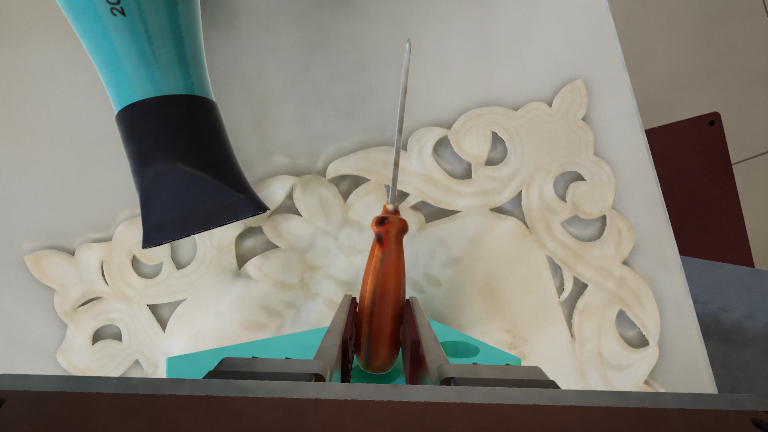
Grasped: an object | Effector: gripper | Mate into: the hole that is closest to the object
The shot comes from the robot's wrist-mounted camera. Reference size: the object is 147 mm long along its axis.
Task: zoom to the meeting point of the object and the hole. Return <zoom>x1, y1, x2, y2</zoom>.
<zoom>250, 160, 520, 430</zoom>
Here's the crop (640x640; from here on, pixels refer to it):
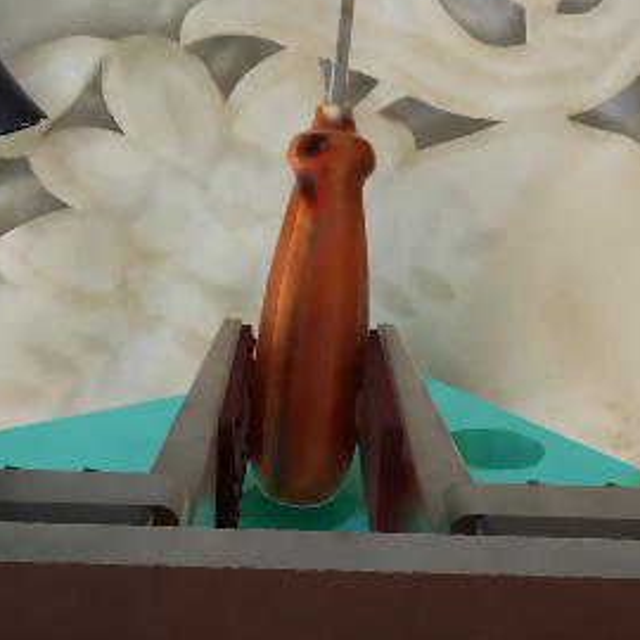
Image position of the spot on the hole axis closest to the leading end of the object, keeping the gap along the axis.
(296, 494)
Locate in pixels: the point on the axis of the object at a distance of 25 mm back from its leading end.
(310, 356)
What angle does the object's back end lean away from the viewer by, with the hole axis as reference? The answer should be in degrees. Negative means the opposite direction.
7
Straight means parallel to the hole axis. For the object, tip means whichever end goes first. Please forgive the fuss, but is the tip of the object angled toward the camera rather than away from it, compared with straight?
Yes
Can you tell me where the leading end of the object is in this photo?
(295, 501)
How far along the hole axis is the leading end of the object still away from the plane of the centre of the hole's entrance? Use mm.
1.8 mm
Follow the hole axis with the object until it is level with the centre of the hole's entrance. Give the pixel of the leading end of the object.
(295, 511)
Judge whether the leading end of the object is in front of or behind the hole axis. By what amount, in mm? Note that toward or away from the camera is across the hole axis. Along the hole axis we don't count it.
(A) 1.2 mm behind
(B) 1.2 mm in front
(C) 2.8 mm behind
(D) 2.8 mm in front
D
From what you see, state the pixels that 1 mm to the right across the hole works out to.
5.6
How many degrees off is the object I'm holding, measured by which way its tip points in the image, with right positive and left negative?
-7°
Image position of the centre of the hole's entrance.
(296, 503)
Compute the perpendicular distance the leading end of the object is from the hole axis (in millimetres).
2.8
